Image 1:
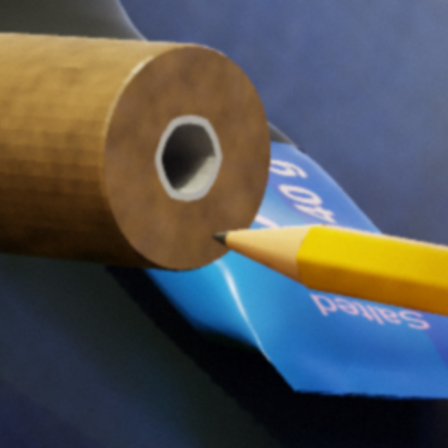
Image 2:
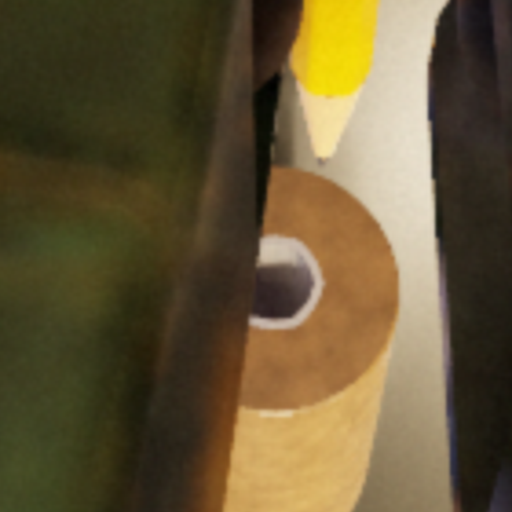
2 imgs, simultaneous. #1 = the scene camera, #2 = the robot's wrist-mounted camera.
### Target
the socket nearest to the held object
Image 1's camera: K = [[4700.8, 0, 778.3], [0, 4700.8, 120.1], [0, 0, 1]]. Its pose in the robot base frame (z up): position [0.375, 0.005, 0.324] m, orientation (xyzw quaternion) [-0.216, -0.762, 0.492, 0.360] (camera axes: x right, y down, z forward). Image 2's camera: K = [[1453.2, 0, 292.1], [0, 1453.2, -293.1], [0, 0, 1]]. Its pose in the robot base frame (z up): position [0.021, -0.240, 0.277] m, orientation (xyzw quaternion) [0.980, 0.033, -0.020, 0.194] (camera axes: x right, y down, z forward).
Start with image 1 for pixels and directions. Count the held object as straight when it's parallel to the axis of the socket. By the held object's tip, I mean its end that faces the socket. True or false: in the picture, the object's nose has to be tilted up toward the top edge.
False
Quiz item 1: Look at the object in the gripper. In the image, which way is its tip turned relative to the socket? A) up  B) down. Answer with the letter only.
A
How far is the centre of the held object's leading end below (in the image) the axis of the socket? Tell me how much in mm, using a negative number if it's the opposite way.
+8.4
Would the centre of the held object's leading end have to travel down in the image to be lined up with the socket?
no
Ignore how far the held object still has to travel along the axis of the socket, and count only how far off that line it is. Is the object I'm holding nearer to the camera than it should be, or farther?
It's nearer than it should be.
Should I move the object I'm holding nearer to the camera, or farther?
I should move it farther.
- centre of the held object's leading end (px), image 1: (213, 236)
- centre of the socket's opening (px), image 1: (188, 158)
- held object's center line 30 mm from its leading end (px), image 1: (407, 273)
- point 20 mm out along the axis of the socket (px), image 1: (314, 168)
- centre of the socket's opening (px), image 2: (274, 281)
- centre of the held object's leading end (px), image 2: (322, 165)
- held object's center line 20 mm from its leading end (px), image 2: (332, 44)
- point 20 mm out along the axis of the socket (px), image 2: (279, 185)
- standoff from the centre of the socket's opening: 8.9 mm
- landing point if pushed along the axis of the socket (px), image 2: (318, 207)
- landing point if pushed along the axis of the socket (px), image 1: (158, 231)
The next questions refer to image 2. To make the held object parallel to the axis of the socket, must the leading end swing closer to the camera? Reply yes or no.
no
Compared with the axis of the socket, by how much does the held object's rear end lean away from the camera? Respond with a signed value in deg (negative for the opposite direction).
+3.7
